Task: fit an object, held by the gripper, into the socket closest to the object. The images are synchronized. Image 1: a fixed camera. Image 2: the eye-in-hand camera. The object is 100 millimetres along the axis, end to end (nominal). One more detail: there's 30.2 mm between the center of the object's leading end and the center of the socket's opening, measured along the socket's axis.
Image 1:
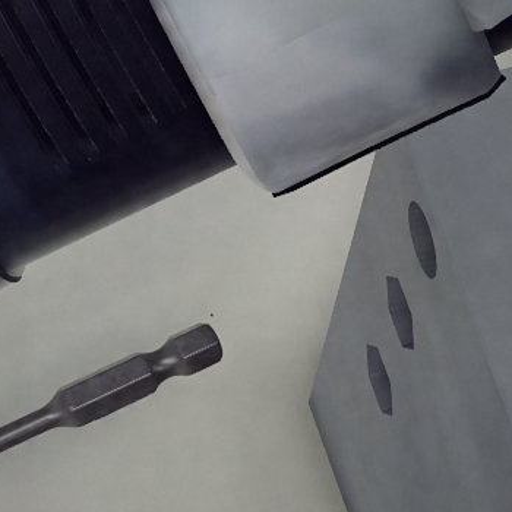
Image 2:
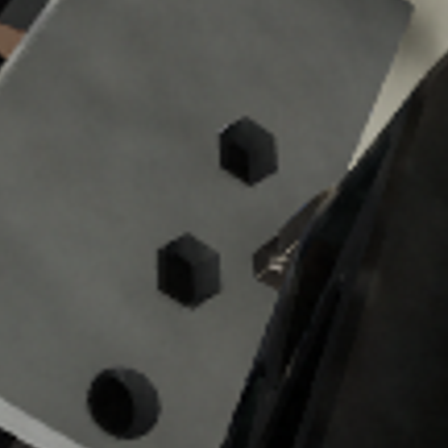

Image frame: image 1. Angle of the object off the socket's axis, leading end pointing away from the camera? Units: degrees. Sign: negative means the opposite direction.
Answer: 1
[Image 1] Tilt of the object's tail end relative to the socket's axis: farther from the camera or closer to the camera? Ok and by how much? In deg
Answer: closer, 1°
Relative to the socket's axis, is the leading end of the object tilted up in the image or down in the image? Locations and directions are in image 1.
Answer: up
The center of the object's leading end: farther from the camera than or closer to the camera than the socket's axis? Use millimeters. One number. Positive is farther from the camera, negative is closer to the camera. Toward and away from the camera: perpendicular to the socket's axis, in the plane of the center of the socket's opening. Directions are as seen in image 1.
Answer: -3.7
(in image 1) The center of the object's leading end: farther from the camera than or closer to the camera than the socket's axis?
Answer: closer
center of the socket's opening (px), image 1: (400, 312)
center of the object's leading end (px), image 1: (215, 339)
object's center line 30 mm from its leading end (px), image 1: (40, 421)
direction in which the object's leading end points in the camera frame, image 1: [0.89, -0.41, 0.21]
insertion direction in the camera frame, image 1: [0.95, -0.25, 0.19]
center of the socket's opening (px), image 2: (189, 271)
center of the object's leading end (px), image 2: (271, 269)
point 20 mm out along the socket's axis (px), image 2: (242, 250)
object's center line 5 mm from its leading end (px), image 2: (283, 258)
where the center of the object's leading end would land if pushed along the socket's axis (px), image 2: (187, 298)
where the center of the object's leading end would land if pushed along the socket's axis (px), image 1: (400, 290)
